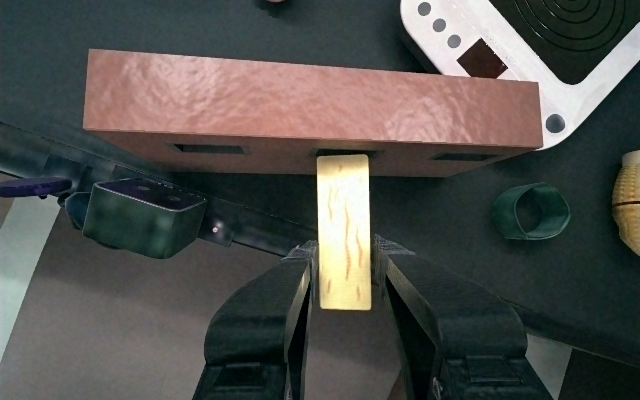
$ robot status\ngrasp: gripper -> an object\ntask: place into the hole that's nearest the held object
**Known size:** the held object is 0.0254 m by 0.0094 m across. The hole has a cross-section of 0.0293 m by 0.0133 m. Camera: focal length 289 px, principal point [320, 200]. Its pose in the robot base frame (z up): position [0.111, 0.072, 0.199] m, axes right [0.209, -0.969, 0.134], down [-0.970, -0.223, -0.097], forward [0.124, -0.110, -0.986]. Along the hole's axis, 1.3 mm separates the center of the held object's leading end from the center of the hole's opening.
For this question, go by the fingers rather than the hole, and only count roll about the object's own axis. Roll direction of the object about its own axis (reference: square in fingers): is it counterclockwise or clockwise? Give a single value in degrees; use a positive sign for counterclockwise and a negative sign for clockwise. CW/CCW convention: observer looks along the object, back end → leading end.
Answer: +6
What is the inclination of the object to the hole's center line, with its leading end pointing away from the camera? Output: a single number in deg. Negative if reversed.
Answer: -5
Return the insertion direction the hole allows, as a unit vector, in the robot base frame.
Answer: [0.98, 0.22, 0.00]
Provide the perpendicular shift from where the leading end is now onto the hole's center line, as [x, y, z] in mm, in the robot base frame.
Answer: [0.3, -1.4, 0.6]
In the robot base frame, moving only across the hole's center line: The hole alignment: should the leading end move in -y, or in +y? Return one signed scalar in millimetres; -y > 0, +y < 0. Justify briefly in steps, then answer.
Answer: Move right ≈ 1.5 mm, along [0.21, -0.95, 0.22]
Move away from the camera ≈ -0.2 mm, along [0.05, -0.21, -0.98]
y: 1.5 × -0.95 + -0.2 × -0.21 = -1.4 mm
So: +1.4
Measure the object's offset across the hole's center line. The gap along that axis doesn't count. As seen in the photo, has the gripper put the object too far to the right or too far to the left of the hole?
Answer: It has put it too far to the left.
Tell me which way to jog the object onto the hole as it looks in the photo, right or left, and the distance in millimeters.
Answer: Right, 1.5 millimeters
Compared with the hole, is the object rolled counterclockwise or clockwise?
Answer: Counterclockwise
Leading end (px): [342, 156]
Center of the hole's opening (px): [345, 153]
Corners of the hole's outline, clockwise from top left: [318, 149], [378, 151], [369, 157], [315, 155]
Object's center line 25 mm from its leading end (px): [343, 206]
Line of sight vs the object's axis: 81 deg
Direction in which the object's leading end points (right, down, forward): [-0.02, -1.00, 0.01]
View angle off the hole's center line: 75 deg
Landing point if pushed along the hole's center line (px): [342, 153]
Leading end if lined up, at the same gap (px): [345, 156]
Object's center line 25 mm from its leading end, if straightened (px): [343, 205]
